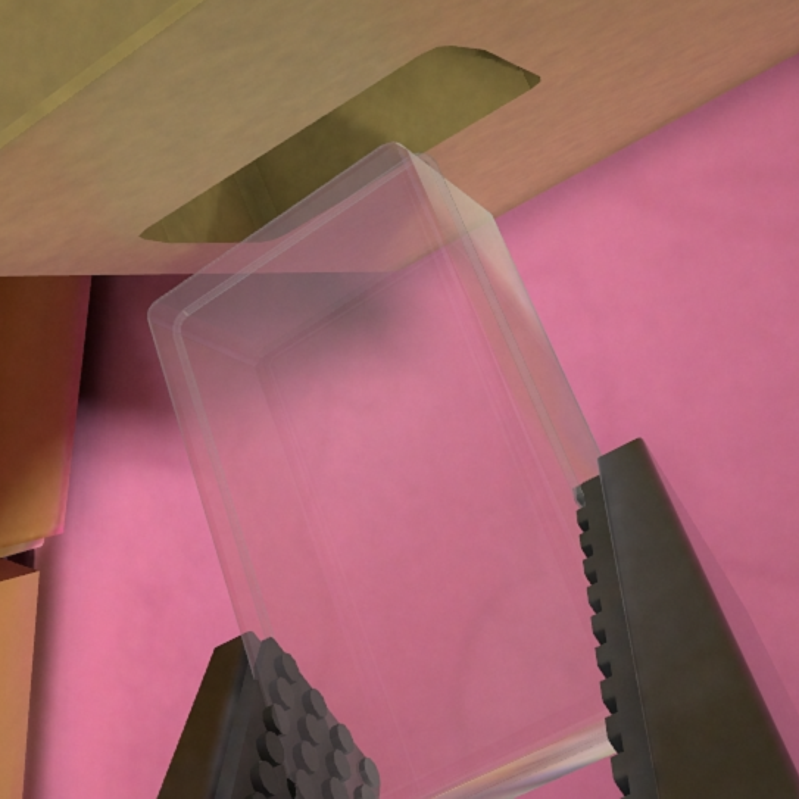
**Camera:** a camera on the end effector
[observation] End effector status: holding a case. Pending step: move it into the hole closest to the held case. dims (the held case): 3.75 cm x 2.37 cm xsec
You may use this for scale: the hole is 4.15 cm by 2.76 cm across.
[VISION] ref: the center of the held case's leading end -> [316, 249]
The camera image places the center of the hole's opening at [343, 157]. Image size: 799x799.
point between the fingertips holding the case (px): [474, 647]
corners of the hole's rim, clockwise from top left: [125, 241], [446, 37], [553, 76], [267, 245]
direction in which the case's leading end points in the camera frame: [-0.32, -0.84, 0.44]
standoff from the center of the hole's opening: 5.3 mm
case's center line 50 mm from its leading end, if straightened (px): [489, 657]
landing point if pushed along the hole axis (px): [299, 208]
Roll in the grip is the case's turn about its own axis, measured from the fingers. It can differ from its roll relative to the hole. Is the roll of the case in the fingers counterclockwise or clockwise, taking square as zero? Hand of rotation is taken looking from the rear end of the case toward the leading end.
counterclockwise
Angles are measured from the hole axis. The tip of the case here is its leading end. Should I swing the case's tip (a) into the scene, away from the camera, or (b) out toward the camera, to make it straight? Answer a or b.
b
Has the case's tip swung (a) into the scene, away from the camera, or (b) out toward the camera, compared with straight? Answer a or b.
a
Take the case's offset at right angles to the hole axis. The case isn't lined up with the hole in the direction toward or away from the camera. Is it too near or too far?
Too far
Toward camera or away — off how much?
11.6 mm away from the camera.
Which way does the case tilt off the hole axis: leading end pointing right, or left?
right
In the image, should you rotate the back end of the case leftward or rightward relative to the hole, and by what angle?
Rightward, 2°
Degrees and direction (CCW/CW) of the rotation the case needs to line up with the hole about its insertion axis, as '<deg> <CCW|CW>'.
5 CCW
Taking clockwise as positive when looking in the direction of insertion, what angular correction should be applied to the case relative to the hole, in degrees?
-5°
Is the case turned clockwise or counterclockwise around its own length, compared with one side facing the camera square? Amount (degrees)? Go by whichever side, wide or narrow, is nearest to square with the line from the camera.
counterclockwise, 24 degrees
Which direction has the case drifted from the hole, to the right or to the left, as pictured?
It has drifted to the left.
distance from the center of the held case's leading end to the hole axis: 13.5 mm
